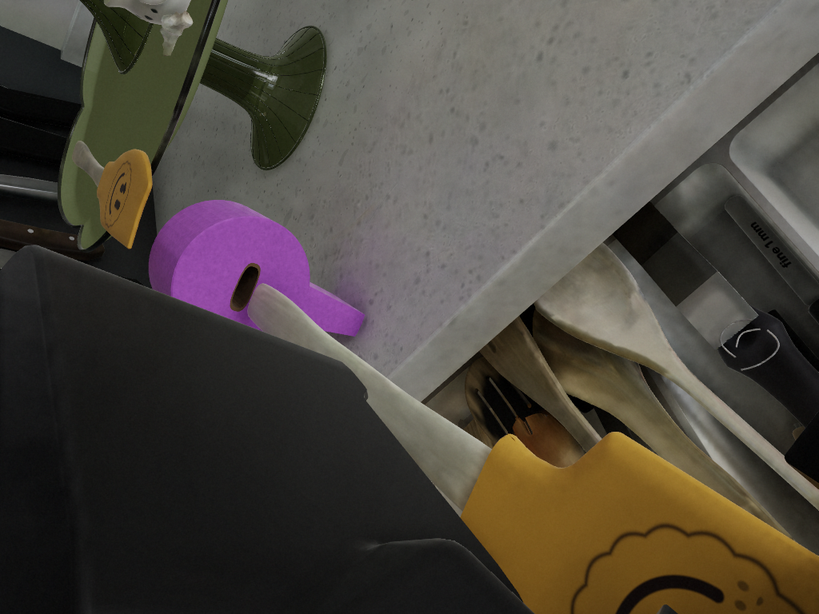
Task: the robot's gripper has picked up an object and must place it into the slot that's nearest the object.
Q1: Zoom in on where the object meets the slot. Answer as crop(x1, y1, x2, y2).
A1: crop(210, 250, 320, 360)
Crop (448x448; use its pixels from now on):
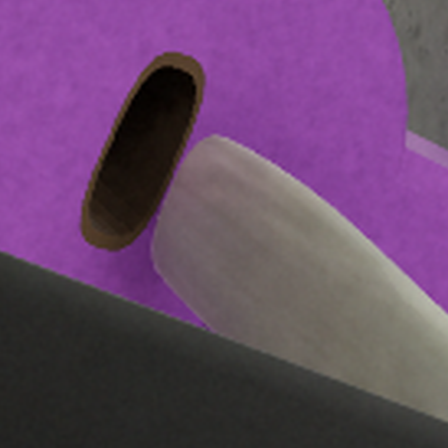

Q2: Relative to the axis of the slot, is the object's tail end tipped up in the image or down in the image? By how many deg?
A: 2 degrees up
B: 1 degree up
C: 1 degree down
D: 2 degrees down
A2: A

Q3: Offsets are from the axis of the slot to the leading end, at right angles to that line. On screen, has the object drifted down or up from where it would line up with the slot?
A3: Down

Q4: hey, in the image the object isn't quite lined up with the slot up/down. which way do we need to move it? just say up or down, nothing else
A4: up

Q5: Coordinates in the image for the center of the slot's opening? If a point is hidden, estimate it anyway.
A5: x=142, y=151

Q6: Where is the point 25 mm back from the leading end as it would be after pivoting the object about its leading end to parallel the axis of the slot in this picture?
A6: x=265, y=262

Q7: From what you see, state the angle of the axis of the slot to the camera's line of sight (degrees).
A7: 28

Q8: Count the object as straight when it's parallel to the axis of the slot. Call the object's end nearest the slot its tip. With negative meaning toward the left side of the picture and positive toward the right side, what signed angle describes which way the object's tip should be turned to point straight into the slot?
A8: -3°

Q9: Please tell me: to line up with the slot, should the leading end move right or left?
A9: Left

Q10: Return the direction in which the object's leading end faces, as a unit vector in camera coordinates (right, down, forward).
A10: [-0.53, -0.29, 0.80]

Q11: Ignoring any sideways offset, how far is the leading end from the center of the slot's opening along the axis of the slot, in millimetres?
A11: 9.1 mm

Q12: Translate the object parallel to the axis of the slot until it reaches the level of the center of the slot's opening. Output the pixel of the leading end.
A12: x=154, y=172

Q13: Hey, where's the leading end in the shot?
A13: x=182, y=195

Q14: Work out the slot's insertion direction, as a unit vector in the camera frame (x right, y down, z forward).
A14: [-0.57, -0.32, 0.76]
